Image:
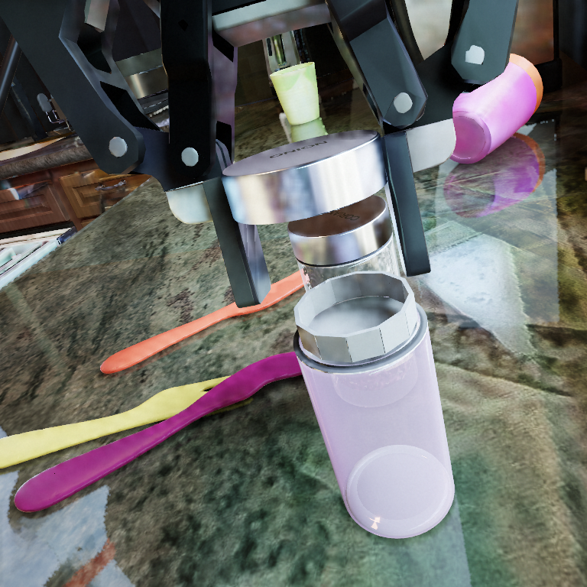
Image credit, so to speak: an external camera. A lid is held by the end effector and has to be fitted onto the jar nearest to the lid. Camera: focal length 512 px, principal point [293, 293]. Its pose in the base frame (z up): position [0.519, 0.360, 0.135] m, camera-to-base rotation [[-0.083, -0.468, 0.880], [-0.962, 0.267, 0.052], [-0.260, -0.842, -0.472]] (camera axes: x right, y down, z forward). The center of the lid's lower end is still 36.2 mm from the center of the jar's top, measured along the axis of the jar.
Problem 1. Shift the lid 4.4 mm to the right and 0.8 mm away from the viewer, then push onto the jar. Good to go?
No. Swing the lid's top 6 deg toward the viewer, pivoting on its leading end. Then make that move, and push it straight on.
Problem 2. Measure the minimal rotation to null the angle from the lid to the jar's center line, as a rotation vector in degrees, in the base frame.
[-1, -5, 0]
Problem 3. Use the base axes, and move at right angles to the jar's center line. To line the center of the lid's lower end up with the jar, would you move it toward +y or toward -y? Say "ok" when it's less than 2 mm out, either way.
-y
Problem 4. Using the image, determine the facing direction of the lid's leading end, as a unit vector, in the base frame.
[-0.10, 0.02, -1.00]
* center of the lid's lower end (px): [309, 196]
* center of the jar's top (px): [351, 301]
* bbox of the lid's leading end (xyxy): [233, 172, 388, 225]
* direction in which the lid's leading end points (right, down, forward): [0.24, 0.89, 0.39]
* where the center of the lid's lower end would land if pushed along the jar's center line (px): [338, 305]
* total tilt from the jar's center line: 6 deg
